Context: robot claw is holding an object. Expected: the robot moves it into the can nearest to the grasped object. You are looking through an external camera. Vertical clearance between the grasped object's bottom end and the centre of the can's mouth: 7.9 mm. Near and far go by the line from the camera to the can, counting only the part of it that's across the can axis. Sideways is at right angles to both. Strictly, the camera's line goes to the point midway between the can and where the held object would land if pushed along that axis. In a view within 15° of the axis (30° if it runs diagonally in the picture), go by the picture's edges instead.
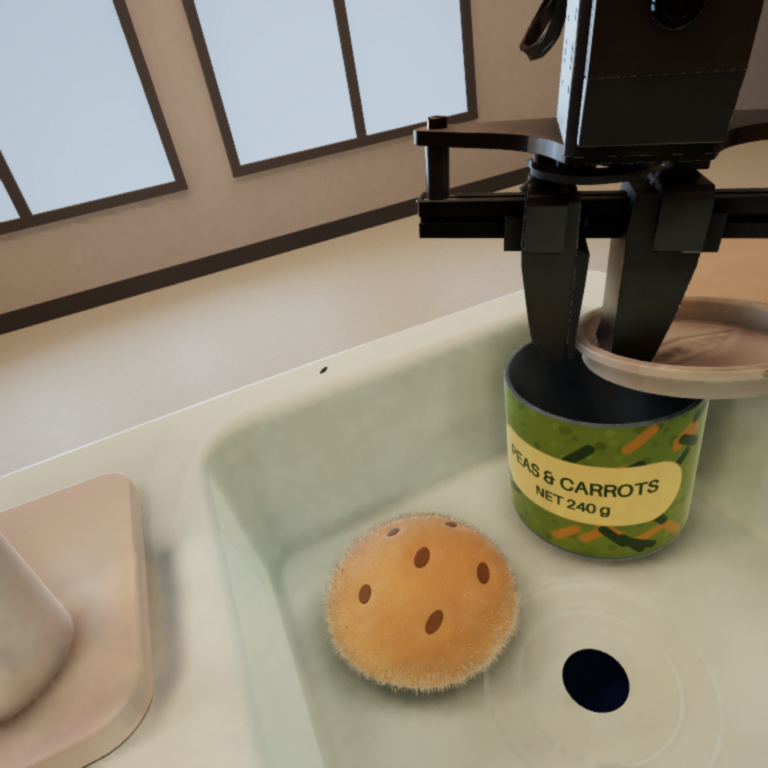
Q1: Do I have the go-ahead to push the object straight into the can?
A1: Not yet. Tilt the object's top 7.8 degrees nearer to the camera, pivoting on its bottom. Move the object 23.0 mm to the left and 2.4 mm further from the camera. Then push it straight in.
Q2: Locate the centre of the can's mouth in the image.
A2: (601, 368)
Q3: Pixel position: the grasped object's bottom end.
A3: (684, 356)
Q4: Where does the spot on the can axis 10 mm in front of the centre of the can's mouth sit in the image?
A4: (603, 342)
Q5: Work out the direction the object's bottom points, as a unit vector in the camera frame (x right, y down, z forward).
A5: [0.13, 0.91, 0.40]
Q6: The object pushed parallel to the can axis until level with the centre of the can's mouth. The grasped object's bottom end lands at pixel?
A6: (680, 378)
